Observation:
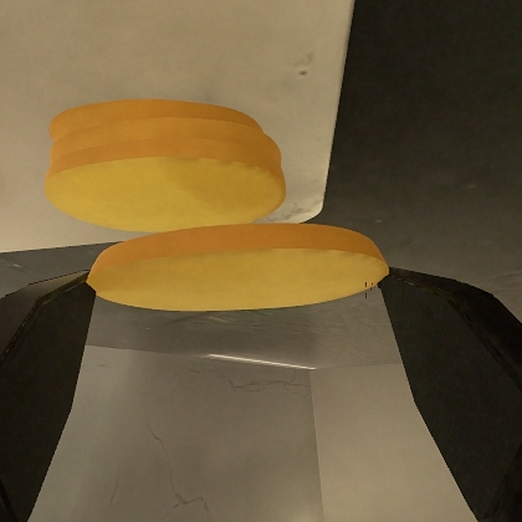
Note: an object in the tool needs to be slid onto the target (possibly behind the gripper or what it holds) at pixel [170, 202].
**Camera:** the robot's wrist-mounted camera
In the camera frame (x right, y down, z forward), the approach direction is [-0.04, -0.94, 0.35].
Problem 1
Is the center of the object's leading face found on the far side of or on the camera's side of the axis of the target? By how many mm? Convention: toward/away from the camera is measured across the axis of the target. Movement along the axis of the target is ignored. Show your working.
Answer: Leading end at (236, 264), target at (170, 202)
Gap along the axis ≈ 26.2 mm
Pushed straight on, it lands at (231, 172)
Its miss has a component of 28.5 px towards the camera
Scale that way ≈ 1.57 px/mm
Offset = 28.5 / 1.57 = 18.2 mm
So: Camera's side, 18.2 mm
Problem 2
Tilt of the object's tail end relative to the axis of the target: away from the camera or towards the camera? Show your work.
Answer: If it were straight, the object would be seen about 73° from end-on
It's seen about 71° from end-on
Its tail end leans 73 - 71 = 2° towards the camera, so its leading end points away from the camera
So: Towards
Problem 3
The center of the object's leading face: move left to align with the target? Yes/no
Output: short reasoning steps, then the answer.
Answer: Leading end at (236, 264), target at (170, 202)
Gap along the axis ≈ 26.2 mm
Pushed straight on, it lands at (231, 172)
Its miss has a component of 61.7 px right
Scale that way ≈ 3.42 px/mm
Offset = 61.7 / 3.42 = 18.0 mm
So: Yes
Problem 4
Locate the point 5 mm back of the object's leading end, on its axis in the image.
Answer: (237, 283)
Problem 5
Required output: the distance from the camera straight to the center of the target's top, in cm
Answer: 13.4 cm
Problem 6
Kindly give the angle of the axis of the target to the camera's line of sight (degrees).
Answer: 65°
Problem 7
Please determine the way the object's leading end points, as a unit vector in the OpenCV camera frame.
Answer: [-0.04, -0.93, 0.38]
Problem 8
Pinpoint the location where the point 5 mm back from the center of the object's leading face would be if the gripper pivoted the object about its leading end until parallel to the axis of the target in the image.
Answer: (237, 283)
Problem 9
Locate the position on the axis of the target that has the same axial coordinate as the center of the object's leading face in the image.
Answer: (170, 284)
